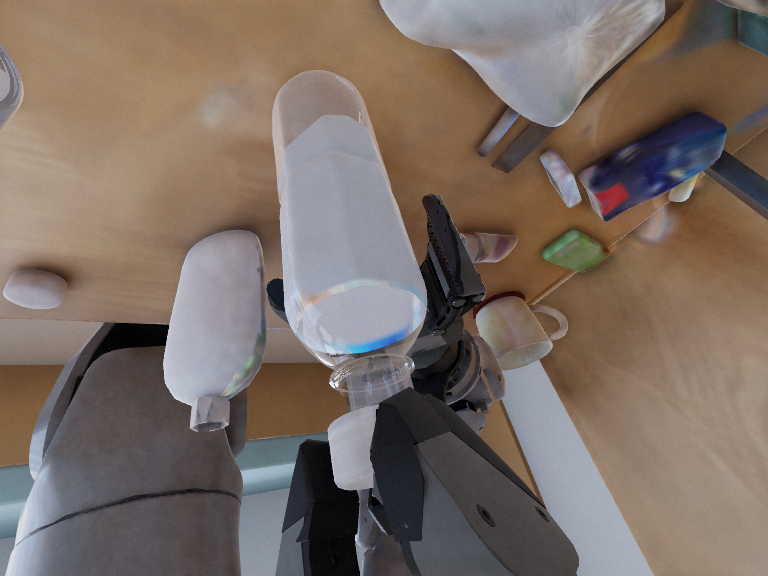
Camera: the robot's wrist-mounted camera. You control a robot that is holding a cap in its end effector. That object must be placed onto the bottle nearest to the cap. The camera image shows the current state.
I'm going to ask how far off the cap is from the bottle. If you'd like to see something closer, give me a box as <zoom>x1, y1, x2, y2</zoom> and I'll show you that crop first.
<zoom>260, 310, 430, 480</zoom>
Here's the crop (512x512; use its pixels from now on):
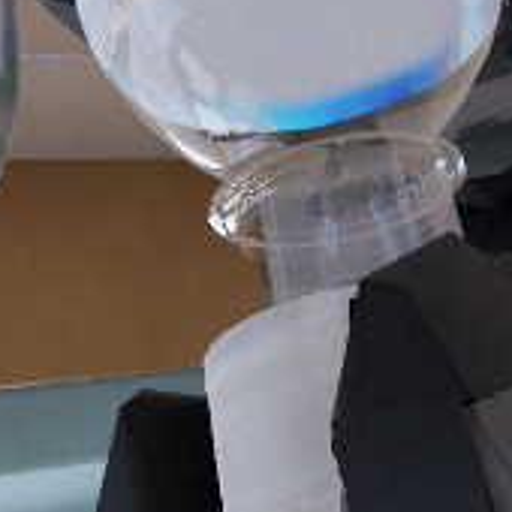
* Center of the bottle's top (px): (374, 300)
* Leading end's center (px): (336, 335)
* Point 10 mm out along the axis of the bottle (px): (393, 389)
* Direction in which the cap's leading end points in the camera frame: [-0.21, -0.76, 0.61]
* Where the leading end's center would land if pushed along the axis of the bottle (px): (330, 301)
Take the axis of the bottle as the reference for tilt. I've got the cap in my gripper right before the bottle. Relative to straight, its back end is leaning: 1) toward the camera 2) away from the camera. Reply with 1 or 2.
1
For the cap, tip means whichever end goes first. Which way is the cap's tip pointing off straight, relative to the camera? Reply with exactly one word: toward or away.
away
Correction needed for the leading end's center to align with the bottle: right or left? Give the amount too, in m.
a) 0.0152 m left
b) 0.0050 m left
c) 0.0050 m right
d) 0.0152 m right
c
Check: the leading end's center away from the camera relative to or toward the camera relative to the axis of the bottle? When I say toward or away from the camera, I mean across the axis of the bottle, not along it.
Toward
